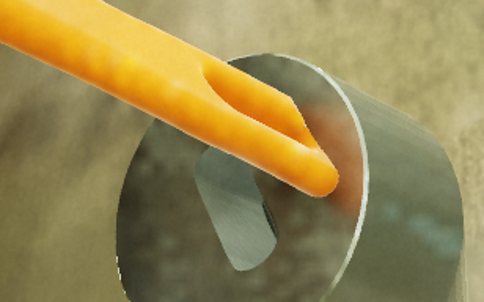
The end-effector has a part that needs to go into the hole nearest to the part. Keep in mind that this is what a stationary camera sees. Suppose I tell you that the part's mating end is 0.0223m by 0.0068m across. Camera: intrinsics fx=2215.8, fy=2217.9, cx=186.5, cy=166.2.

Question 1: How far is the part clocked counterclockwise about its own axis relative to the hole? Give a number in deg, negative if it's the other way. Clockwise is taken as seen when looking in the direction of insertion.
+6

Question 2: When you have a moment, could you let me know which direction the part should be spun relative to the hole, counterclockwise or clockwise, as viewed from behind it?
Clockwise

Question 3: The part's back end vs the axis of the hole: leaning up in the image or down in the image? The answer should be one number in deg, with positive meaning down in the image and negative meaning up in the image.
0

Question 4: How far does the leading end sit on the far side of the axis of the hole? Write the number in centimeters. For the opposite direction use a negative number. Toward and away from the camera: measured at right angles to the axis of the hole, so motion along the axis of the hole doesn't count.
-1.11

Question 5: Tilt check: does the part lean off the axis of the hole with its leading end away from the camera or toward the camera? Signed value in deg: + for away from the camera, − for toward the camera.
+1

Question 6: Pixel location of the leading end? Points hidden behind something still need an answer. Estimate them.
[307, 150]

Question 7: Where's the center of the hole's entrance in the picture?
[234, 204]

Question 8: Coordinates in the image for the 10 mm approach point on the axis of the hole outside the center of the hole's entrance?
[199, 189]

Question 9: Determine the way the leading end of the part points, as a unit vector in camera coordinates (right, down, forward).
[0.61, 0.27, 0.75]

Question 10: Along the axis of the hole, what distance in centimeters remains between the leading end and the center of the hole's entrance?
0.10 cm

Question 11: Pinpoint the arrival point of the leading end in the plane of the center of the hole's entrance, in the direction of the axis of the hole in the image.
[310, 151]

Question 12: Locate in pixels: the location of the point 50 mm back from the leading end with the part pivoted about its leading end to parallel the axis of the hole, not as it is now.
[118, 62]

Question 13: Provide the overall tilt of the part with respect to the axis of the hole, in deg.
1°
